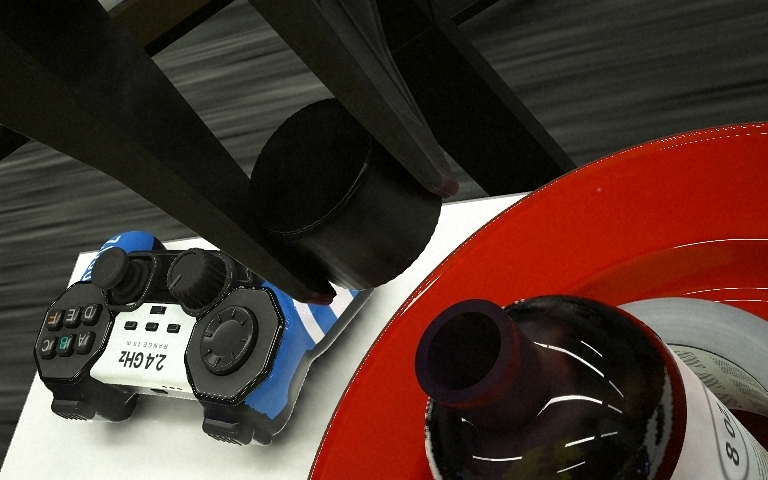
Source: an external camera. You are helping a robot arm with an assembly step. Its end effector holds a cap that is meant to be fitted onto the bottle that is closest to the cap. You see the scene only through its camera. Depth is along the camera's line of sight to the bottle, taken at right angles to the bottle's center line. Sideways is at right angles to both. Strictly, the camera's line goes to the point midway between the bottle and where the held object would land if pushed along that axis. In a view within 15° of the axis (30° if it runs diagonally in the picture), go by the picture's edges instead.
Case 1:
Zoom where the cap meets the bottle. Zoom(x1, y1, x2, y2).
zoom(260, 100, 640, 480)
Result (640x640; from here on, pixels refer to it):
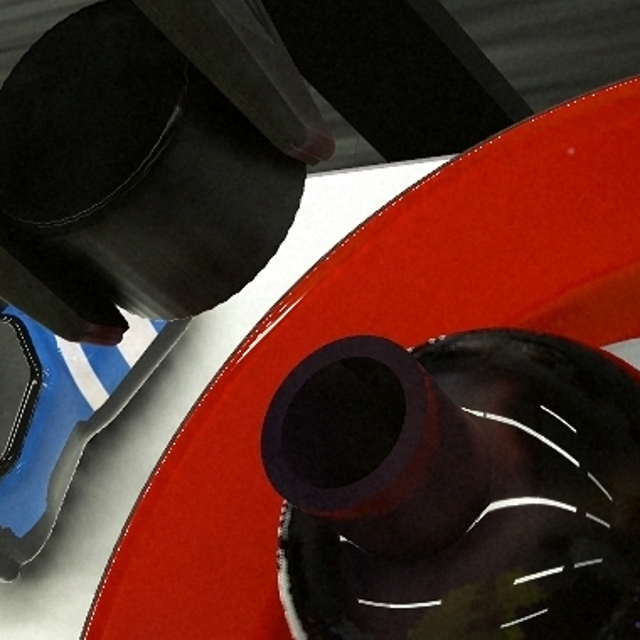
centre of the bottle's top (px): (341, 421)
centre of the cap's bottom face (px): (199, 203)
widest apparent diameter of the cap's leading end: 260 px
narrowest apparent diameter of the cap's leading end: 179 px
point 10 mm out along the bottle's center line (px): (297, 385)
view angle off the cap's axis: 46°
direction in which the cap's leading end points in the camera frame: [0.57, 0.42, 0.71]
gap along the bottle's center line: 35.7 mm
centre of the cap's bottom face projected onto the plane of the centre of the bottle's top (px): (368, 350)
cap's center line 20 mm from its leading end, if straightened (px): (84, 104)
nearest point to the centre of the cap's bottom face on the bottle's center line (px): (167, 281)
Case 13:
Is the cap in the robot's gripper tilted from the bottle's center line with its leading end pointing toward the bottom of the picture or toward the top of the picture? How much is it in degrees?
up, 3°
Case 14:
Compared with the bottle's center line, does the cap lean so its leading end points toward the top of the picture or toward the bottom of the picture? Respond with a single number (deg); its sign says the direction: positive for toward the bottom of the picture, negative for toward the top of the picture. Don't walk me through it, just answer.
-3
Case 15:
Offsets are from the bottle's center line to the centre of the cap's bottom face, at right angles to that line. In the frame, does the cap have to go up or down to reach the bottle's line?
It has to go down in the frame.
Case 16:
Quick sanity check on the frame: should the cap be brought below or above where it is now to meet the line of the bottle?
Below
